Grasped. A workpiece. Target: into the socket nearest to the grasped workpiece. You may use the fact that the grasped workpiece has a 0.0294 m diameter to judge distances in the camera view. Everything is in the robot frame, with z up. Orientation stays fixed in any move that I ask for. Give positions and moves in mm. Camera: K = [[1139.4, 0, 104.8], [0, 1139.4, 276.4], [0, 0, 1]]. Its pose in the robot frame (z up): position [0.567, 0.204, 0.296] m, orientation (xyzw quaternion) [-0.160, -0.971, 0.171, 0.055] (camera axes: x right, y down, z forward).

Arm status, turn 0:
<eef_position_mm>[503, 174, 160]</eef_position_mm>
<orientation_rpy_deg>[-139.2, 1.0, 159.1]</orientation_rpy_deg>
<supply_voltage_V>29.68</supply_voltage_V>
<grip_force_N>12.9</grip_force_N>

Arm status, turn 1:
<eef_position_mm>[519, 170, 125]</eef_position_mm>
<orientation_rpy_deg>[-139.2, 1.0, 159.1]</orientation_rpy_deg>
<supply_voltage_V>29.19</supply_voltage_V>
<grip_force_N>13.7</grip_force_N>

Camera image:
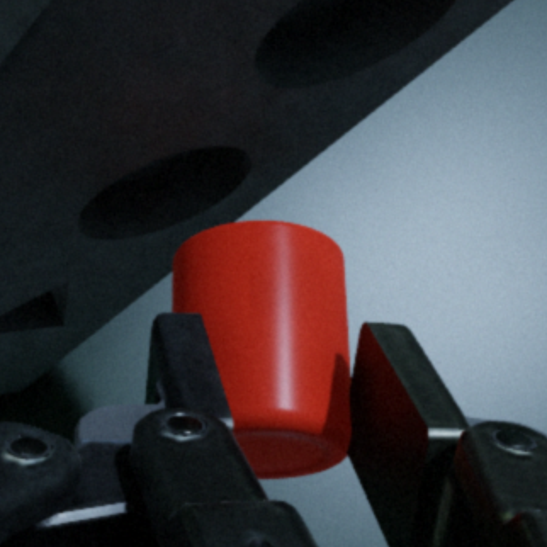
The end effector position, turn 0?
[503, 174, 160]

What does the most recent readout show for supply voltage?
29.19 V

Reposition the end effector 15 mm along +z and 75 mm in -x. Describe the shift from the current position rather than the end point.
[-75, 0, 15]

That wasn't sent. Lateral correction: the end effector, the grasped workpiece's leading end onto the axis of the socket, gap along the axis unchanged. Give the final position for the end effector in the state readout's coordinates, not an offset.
[528, 170, 117]
